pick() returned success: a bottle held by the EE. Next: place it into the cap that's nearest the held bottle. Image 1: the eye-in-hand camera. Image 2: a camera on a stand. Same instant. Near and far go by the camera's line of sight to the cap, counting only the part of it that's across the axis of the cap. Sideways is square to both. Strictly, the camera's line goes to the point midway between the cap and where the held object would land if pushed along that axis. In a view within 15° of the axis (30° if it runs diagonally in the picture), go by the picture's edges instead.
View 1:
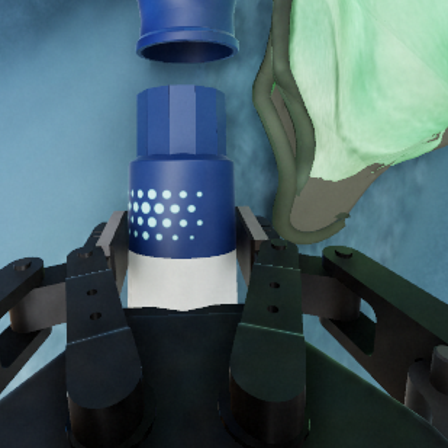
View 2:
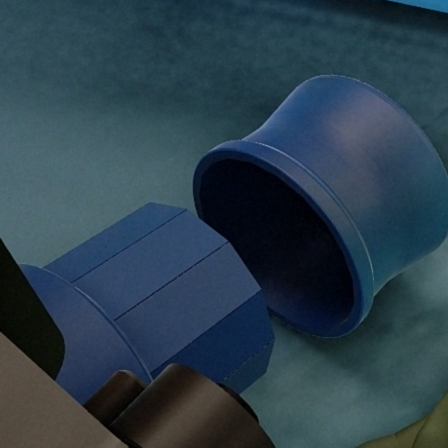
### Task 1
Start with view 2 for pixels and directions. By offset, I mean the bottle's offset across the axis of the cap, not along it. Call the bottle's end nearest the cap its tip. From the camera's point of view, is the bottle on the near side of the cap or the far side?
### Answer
The far side.

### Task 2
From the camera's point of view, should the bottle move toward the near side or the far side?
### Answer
Toward the near side.

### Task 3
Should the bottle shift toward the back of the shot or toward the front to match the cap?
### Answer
Toward the front

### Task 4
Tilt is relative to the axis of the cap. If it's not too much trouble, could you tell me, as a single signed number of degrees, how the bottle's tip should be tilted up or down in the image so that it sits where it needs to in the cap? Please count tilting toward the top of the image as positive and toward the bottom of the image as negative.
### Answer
+4°

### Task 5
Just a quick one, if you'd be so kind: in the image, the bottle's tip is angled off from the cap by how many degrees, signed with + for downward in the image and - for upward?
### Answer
+4°

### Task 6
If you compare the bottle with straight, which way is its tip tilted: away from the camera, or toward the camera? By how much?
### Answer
Away from the camera, 8 degrees

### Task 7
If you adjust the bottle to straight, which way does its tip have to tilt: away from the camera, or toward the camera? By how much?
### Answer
Toward the camera, 8 degrees

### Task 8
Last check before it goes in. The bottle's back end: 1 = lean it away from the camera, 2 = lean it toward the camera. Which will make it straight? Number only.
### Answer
1

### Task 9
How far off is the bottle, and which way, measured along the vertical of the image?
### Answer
3 mm toward the top
